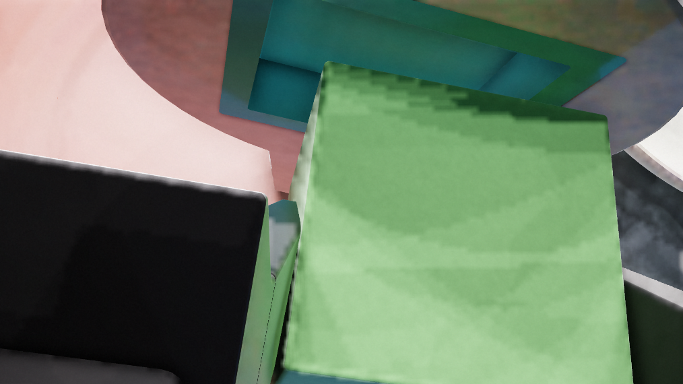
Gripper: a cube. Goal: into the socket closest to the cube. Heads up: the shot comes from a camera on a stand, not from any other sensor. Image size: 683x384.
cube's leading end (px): (425, 155)
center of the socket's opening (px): (384, 91)
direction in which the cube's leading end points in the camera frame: [0.10, -0.90, 0.43]
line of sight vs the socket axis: 64°
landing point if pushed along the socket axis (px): (431, 109)
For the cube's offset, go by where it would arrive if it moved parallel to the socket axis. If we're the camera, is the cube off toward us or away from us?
away from us
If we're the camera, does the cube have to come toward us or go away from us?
toward us
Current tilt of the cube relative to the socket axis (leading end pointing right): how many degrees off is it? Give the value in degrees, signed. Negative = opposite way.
-3
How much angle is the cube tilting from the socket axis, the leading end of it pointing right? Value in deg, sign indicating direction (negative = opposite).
-3
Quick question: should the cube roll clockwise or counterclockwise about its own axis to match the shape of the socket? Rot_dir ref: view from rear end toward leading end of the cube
clockwise
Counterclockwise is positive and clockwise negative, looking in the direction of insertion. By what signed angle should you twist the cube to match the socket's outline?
-3°
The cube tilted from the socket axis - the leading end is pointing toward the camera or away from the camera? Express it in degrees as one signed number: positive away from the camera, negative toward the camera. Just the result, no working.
9
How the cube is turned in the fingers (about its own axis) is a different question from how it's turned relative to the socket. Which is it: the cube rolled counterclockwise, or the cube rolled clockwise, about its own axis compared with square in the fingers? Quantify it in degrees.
0°
